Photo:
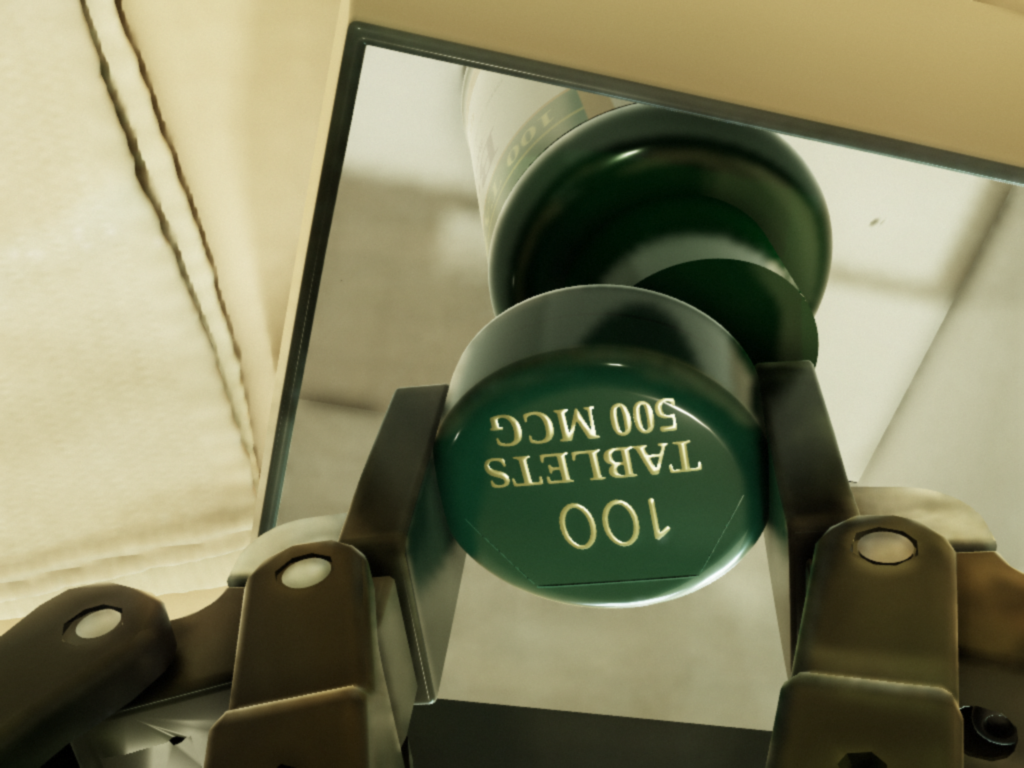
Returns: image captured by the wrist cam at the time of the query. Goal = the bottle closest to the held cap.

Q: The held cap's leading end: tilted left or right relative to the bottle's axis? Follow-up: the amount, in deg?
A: 12° right
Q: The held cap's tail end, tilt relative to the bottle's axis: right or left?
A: left
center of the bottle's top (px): [700, 365]
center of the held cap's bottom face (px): [604, 414]
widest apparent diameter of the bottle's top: 244 px
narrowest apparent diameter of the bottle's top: 193 px
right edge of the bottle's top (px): [817, 325]
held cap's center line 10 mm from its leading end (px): [601, 467]
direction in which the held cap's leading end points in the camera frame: [0.10, -0.60, 0.79]
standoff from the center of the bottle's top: 0.5 cm
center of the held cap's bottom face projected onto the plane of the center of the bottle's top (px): [598, 390]
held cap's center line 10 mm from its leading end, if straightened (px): [618, 463]
